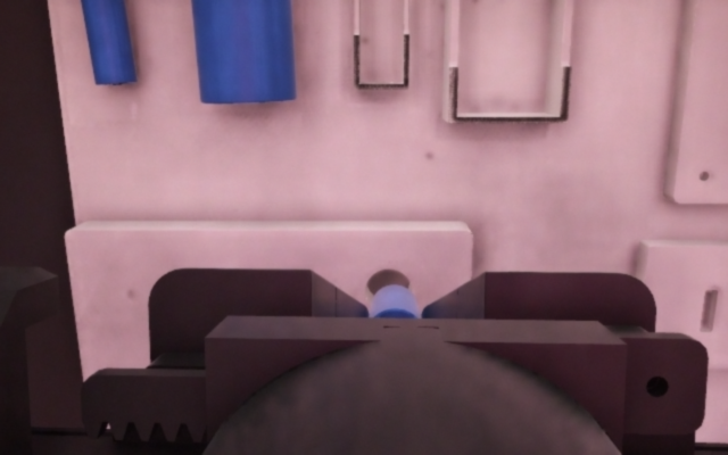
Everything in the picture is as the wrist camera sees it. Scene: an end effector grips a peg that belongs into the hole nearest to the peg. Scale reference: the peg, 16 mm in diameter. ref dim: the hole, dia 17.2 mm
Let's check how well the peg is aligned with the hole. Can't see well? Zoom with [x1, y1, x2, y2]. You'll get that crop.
[320, 250, 450, 380]
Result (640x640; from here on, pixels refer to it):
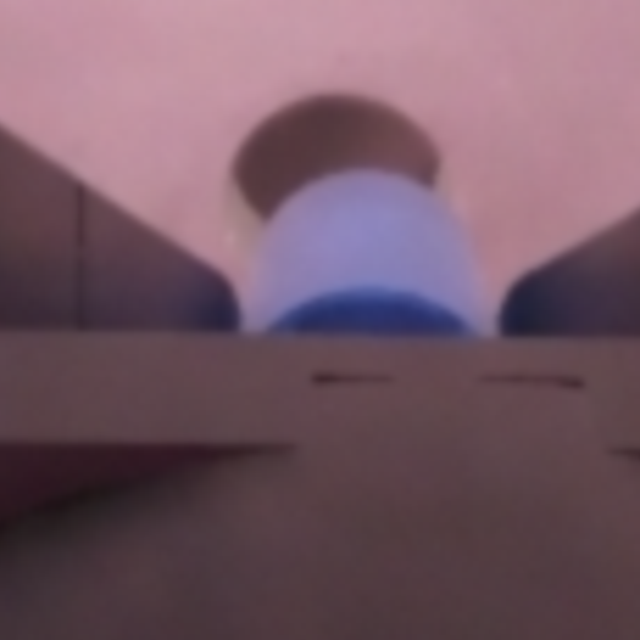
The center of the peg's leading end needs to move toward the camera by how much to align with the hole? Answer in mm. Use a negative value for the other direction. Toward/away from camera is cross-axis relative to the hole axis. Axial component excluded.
-1.5
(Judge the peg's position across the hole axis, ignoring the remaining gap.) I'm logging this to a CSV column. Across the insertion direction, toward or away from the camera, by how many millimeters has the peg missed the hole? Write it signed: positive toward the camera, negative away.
1.5
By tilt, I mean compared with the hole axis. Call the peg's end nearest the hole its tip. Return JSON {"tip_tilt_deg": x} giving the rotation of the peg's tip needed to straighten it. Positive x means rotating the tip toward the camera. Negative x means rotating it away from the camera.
{"tip_tilt_deg": 12}
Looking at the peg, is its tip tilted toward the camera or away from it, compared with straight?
away
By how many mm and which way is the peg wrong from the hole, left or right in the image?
1.8 mm right
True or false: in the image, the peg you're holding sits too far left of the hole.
False
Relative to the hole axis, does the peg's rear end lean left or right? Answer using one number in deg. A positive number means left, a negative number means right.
0
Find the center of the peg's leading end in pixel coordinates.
(365, 284)
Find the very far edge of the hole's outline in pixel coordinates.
(342, 312)
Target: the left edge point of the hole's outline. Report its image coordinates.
(223, 209)
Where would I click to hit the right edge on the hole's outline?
(451, 200)
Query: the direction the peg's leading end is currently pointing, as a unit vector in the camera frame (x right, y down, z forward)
[0.04, -0.03, 1.00]
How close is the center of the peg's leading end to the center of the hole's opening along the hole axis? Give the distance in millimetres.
19.9 mm
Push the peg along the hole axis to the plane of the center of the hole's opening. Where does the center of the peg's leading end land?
(359, 185)
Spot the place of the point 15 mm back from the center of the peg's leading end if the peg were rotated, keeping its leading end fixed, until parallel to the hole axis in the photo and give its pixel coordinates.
(370, 372)
